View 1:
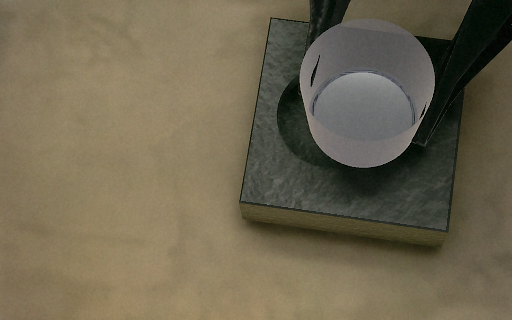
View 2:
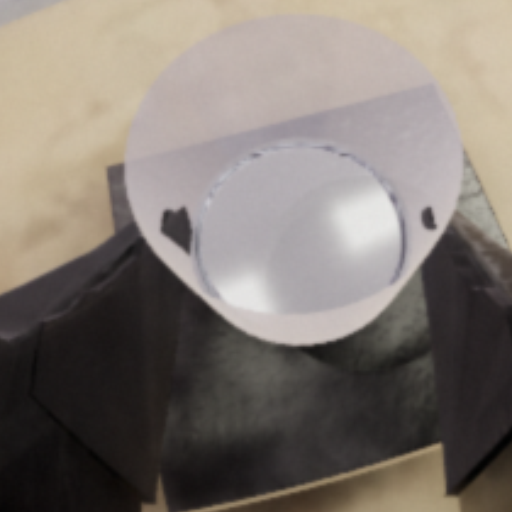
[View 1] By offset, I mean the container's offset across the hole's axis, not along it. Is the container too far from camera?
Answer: No
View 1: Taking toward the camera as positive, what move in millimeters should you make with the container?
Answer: -6 mm
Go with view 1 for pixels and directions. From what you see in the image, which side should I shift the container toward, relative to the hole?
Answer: The left
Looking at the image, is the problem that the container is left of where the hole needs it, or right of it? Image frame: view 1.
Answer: It's right of it.
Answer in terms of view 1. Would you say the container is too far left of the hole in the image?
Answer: No
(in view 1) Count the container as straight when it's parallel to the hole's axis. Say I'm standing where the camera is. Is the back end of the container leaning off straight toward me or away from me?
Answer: Away
